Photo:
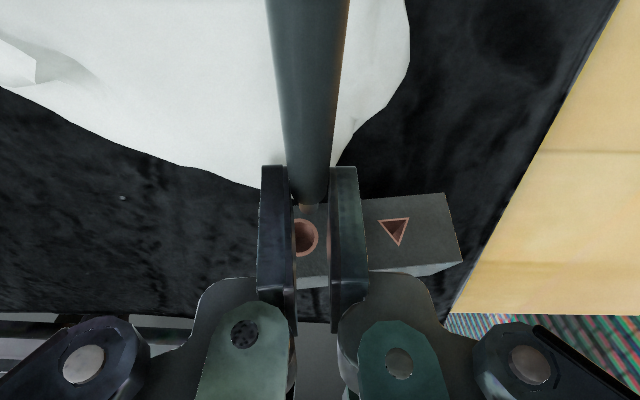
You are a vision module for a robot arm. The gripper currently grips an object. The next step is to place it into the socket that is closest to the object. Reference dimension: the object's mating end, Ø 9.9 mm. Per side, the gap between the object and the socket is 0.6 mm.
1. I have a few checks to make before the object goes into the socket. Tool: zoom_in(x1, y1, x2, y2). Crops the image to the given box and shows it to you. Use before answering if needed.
zoom_in(240, 130, 380, 270)
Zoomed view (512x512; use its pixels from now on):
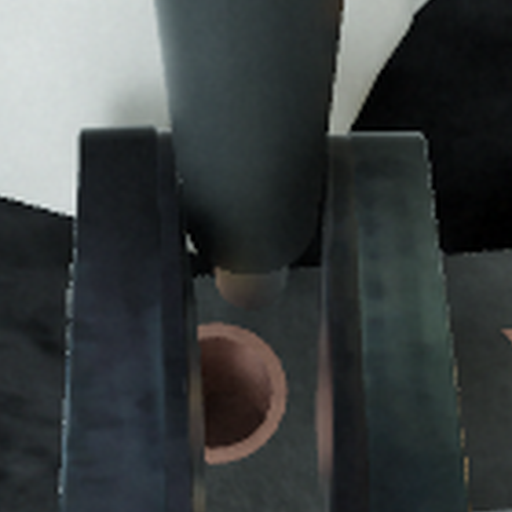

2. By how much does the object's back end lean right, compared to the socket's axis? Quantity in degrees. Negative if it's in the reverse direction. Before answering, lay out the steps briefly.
Leading end at (251, 276)
30 mm back along its center line: (250, 95)
If it were straight, that would be at (248, 103)
The difference has a component of 2.2 px right
At about 16.58 px/mm, that's 2.2 / 16.58 = 0.1 mm
Its back end leans asin(0.1 / 30) = 0° that way
Answer: 0

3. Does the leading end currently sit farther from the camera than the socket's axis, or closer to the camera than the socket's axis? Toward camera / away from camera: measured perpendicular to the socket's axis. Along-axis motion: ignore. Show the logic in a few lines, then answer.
Leading end at (251, 276), socket at (215, 391)
Gap along the axis ≈ 18.8 mm
Pushed straight in, it lands at (252, 342)
Its miss has a component of 46.6 px farther from the camera
Scale that way ≈ 9.81 px/mm
Offset = 46.6 / 9.81 = 4.8 mm
Answer: farther
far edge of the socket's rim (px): (211, 336)
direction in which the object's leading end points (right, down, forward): [-0.03, 0.38, 0.92]
